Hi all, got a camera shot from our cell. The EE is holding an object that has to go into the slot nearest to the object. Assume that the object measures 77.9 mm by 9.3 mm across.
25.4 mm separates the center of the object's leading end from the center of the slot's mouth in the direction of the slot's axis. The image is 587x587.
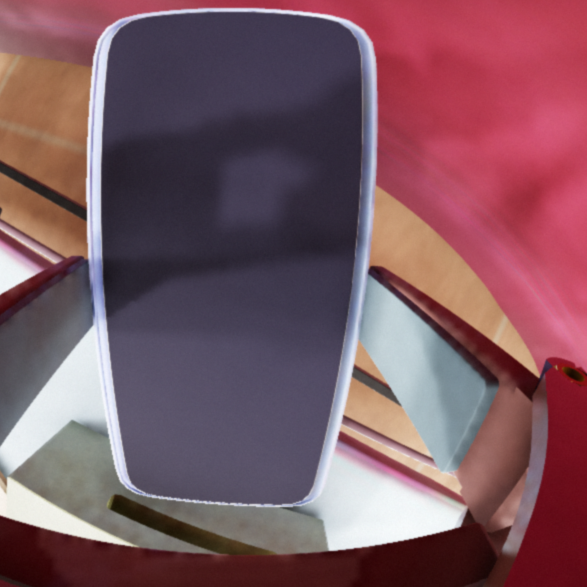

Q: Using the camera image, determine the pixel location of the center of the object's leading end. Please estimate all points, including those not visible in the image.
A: (219, 498)
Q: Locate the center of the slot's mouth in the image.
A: (195, 536)
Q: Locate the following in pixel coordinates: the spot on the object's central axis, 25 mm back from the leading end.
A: (220, 451)
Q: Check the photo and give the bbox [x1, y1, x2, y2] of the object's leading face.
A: [134, 481, 304, 508]
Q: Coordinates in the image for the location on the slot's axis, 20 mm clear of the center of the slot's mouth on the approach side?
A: (212, 506)
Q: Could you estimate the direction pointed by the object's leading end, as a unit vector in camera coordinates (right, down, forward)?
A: [-0.03, 0.95, 0.31]
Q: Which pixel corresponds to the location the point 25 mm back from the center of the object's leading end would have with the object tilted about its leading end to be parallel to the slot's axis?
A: (244, 450)
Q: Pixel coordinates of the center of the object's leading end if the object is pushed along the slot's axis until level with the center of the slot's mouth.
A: (197, 536)
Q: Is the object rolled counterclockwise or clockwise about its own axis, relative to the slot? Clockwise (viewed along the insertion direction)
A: counterclockwise
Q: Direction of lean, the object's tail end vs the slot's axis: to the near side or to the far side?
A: near side
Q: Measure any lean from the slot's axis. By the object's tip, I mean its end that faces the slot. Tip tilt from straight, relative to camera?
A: 12.5° away from the camera.
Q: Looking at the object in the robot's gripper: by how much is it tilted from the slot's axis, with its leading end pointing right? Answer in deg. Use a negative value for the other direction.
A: 17.1
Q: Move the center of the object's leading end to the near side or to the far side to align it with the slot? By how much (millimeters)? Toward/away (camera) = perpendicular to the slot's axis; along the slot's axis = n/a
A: 0.3 mm to the near side
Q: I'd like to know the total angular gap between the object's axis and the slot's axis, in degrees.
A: 21.1
